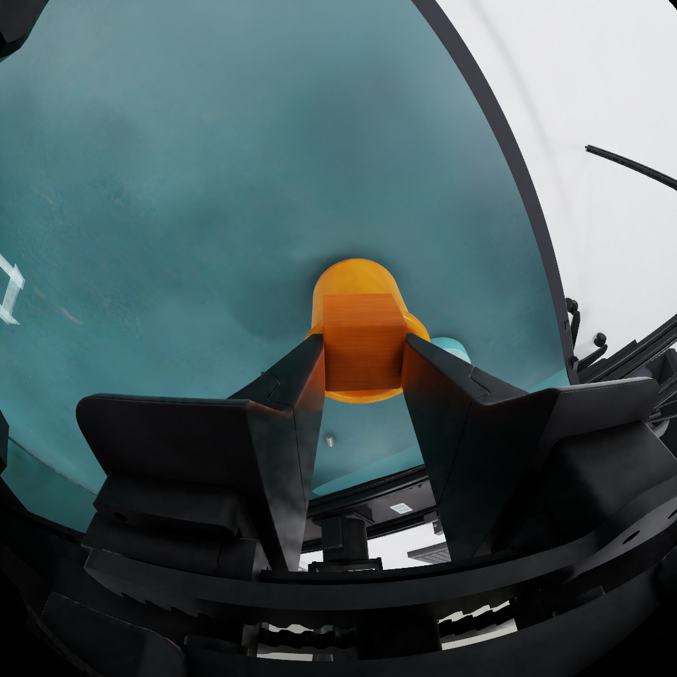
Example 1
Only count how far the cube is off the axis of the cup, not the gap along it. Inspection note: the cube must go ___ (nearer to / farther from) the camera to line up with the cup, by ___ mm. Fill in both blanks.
Farther from, 27.6 mm
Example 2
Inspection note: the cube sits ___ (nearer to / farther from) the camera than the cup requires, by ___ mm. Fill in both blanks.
Nearer to, 27.6 mm
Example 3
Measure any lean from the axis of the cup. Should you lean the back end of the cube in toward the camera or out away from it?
away
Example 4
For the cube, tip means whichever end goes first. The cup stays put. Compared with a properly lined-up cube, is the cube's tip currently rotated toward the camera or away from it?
The tip is rotated 11° away from the camera.
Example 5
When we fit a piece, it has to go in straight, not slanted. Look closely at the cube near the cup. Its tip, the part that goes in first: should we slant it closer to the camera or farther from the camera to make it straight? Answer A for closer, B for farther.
A
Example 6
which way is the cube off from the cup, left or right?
left
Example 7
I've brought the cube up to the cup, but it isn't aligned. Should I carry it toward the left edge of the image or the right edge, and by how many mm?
The right edge, 1.3 mm
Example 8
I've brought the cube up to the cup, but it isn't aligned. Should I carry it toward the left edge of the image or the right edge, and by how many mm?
The right edge, 1.3 mm
